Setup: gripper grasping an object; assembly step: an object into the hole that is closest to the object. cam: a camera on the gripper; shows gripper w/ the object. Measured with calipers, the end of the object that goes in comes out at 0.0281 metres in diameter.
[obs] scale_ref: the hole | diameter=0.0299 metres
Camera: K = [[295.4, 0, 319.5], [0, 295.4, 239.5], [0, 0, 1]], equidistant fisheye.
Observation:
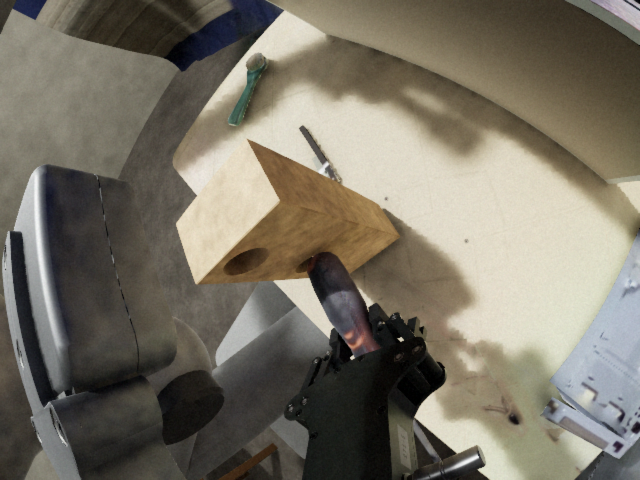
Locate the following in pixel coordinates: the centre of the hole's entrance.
x=312, y=262
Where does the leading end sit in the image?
x=317, y=255
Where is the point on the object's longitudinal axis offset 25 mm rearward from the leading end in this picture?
x=333, y=284
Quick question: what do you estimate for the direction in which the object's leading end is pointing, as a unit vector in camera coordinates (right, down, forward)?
[-0.46, -0.81, 0.36]
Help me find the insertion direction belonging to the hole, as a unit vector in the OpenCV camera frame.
[-0.47, -0.81, 0.35]
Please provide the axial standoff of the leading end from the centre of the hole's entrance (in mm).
0.9
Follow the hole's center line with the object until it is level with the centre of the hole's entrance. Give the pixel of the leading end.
x=316, y=254
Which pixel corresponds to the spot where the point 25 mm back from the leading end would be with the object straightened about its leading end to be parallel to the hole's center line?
x=333, y=284
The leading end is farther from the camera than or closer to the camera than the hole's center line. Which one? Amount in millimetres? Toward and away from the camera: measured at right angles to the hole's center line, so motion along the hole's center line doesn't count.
Unclear from this view: somewhere between 19.0 mm closer and 7.0 mm closer. I'd look again from closer, or from another side.
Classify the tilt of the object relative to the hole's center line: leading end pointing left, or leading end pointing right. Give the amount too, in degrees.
0.6° right
